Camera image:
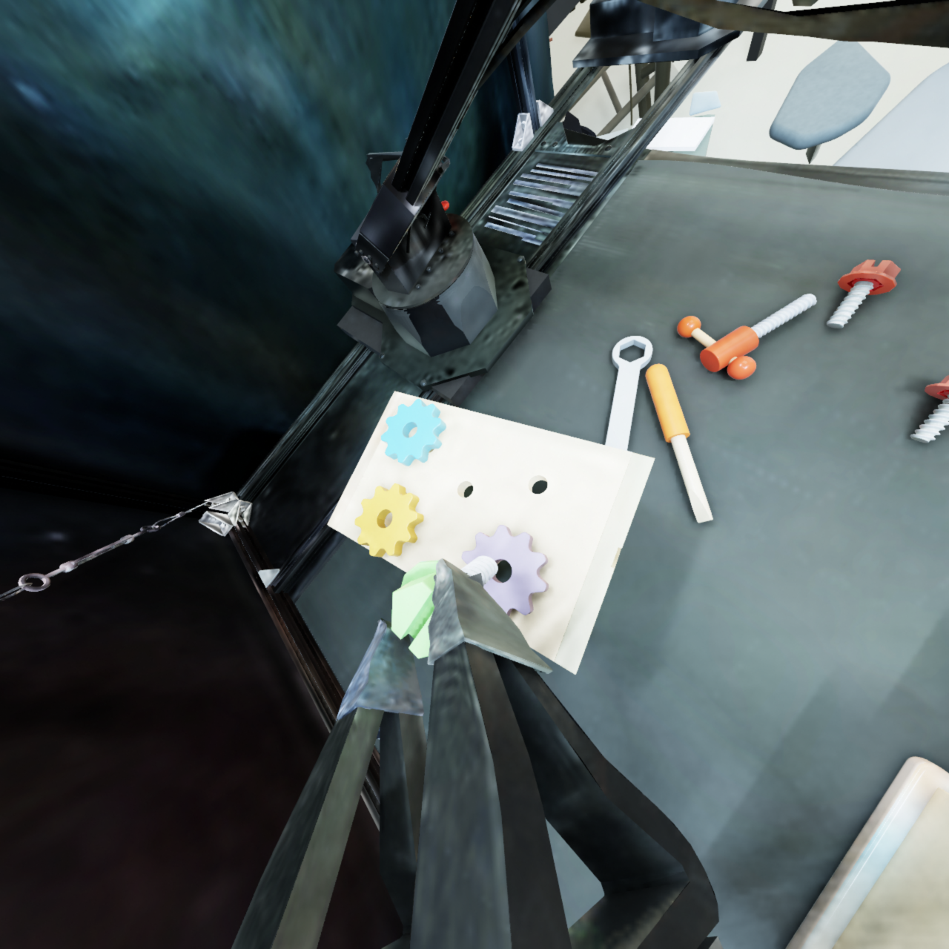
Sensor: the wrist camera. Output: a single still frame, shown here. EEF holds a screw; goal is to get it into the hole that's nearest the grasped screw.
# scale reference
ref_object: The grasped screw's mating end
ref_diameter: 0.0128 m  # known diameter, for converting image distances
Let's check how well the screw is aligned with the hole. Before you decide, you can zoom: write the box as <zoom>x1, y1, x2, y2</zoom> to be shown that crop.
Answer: <zoom>450, 530, 550, 630</zoom>
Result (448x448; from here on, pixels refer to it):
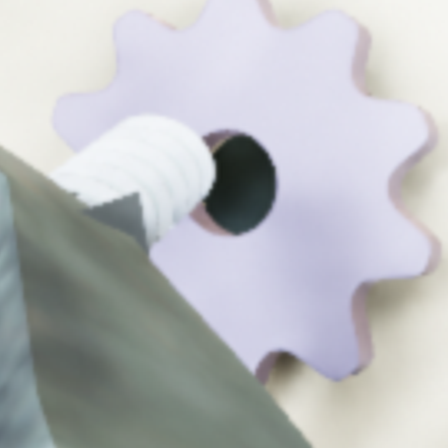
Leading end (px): (170, 158)
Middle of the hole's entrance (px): (227, 182)
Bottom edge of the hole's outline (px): (222, 236)
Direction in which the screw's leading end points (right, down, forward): [0.42, -0.06, 0.91]
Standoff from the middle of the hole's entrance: 28.7 mm
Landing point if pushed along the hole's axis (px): (244, 169)
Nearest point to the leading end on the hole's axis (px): (150, 173)
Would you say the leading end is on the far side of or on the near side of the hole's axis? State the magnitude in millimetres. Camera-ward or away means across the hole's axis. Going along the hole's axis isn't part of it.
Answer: 2.2 mm to the near side
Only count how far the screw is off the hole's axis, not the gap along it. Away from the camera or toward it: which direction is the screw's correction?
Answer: Away from the camera.
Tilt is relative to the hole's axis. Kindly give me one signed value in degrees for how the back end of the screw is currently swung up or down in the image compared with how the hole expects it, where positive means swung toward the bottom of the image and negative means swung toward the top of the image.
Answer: +21°
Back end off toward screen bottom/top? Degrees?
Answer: Toward screen bottom, 21°
